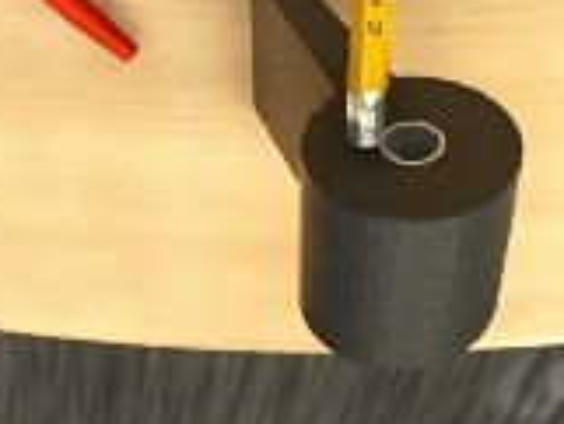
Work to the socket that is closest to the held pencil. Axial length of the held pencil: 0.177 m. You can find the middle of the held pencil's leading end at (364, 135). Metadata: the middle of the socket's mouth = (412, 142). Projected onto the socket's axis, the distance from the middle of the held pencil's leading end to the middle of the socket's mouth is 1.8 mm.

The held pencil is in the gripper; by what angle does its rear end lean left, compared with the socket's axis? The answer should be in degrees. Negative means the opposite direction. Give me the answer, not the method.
-1
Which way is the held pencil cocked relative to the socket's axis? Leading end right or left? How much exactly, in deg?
1° left
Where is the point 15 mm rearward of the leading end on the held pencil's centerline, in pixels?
(368, 77)
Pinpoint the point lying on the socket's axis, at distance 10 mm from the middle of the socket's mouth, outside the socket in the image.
(415, 105)
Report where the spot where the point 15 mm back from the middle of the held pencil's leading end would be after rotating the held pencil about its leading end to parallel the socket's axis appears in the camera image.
(367, 79)
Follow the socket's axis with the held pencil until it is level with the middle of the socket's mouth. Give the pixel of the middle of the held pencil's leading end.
(364, 141)
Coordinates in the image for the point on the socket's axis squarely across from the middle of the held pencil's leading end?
(412, 135)
